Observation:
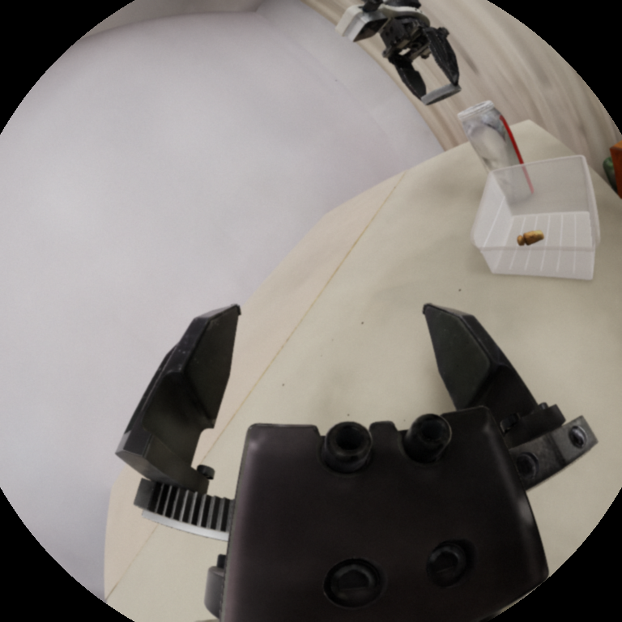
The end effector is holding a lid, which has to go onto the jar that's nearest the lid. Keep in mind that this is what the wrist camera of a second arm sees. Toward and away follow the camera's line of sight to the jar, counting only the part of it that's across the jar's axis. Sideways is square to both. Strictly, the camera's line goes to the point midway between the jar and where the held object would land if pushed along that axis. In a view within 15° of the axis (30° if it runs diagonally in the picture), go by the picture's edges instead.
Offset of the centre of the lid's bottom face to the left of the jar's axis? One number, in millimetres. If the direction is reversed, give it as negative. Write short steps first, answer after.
Leading end at [443, 97], jar at [473, 107]
Gap along the axis ≈ 23.5 mm
Pushed straight on, it lands at [455, 114]
Its miss has a component of 19.9 px to the left
Scale that way ≈ 0.81 px/mm
Offset = 19.9 / 0.81 = 24.6 mm
So: 24.6
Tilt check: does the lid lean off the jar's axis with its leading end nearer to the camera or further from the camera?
Nearer
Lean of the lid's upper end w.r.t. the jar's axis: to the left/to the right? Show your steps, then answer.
Leading end at [443, 97]
10 mm back along its center line: [438, 90]
If it were straight, that would be at [438, 90]
The difference has a component of 0.5 px to the right
At about 0.8 px/mm, that's 0.5 / 0.8 = 0.6 mm
Its upper end leans asin(0.6 / 10) = 3° that way, so its leading end points to the left
So: Right
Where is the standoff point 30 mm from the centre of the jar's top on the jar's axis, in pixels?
[457, 83]
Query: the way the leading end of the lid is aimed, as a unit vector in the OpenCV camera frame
[0.55, 0.75, 0.38]
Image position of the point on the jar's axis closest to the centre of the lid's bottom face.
[461, 88]
